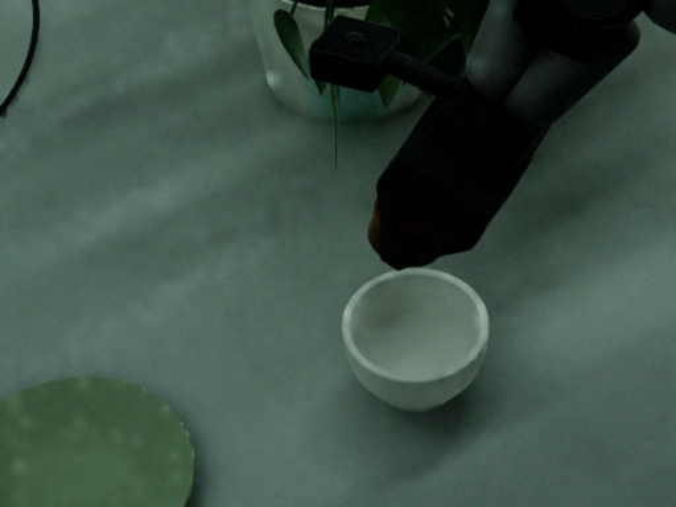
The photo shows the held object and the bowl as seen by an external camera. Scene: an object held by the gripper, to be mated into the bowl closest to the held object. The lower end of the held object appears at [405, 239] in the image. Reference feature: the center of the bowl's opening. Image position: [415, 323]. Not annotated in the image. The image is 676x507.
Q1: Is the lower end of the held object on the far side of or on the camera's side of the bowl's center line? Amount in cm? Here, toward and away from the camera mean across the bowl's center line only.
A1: 2.5 cm to the camera's side
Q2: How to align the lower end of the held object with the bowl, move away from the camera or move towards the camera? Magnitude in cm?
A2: 2.5 cm away
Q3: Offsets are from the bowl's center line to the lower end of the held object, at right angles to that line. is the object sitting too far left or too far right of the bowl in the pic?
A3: too far left
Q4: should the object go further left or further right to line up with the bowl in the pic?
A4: further right
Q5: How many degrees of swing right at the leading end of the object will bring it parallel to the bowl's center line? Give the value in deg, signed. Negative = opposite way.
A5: 13
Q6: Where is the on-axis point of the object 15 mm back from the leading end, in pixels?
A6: [410, 223]
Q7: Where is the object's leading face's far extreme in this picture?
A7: [404, 212]
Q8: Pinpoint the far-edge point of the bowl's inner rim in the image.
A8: [414, 272]
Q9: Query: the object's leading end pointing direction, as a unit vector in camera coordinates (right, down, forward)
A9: [-0.18, 0.68, 0.71]
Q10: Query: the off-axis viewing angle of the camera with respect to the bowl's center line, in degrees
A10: 39
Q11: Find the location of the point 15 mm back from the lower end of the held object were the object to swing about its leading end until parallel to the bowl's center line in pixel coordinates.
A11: [404, 223]
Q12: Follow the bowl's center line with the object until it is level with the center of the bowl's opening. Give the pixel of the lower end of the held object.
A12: [408, 352]
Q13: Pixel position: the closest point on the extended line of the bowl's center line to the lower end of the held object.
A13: [413, 210]
